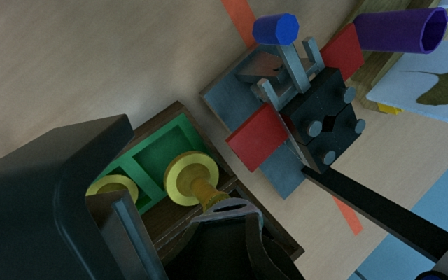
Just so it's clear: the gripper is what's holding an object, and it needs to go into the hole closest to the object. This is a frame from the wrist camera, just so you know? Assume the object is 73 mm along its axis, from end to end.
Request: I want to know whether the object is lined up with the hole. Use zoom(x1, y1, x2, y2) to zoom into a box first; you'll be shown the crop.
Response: zoom(100, 90, 250, 240)
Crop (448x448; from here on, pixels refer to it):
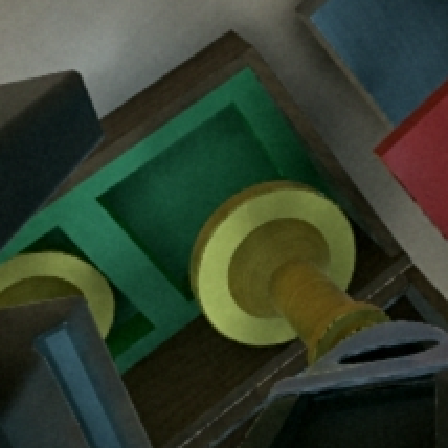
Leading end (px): (271, 259)
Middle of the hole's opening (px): (210, 205)
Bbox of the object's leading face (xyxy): [189, 180, 345, 334]
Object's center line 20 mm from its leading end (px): (303, 294)
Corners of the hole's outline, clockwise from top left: (93, 198), (233, 99), (310, 212), (188, 303)
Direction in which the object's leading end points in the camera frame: [-0.47, -0.26, 0.84]
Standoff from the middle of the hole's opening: 33.4 mm
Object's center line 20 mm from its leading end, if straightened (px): (301, 302)
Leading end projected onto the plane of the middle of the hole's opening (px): (231, 202)
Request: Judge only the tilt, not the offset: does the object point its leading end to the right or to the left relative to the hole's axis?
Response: Left
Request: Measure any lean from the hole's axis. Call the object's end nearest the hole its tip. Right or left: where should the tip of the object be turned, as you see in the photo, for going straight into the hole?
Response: right
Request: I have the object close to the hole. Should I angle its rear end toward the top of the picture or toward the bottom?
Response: Bottom
